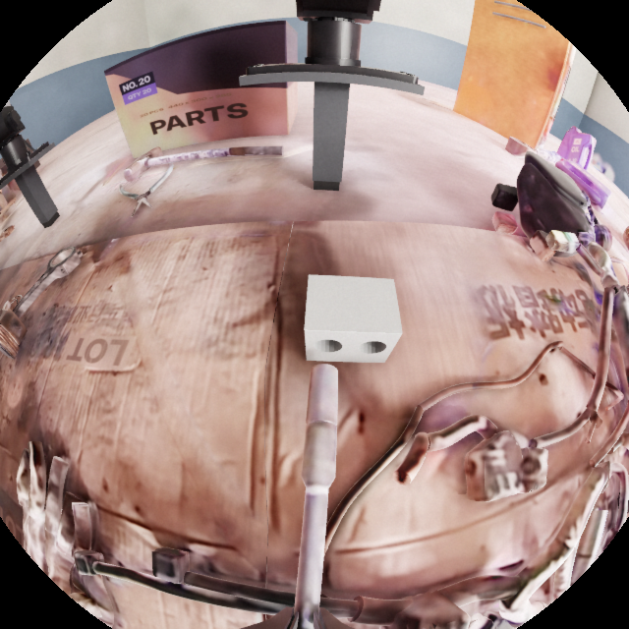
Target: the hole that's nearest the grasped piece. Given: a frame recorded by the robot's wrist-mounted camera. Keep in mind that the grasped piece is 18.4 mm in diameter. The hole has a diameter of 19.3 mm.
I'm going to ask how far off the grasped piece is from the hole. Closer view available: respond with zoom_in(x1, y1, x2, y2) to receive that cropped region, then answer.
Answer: zoom_in(260, 300, 430, 470)
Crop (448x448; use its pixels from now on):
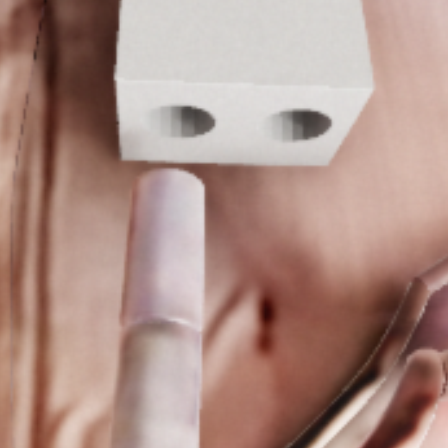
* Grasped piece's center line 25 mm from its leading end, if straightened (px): (164, 284)
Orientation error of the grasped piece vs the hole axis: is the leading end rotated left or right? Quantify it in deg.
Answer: 1° right
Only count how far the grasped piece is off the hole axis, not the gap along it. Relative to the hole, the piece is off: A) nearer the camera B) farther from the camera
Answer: B
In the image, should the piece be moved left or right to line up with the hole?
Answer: Right
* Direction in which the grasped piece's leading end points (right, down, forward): [0.06, -0.71, 0.70]
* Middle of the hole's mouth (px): (177, 122)
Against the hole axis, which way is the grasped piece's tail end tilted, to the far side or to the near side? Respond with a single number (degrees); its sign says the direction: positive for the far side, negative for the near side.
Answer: -11
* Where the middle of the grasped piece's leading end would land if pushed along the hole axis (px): (169, 129)
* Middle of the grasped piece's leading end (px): (168, 187)
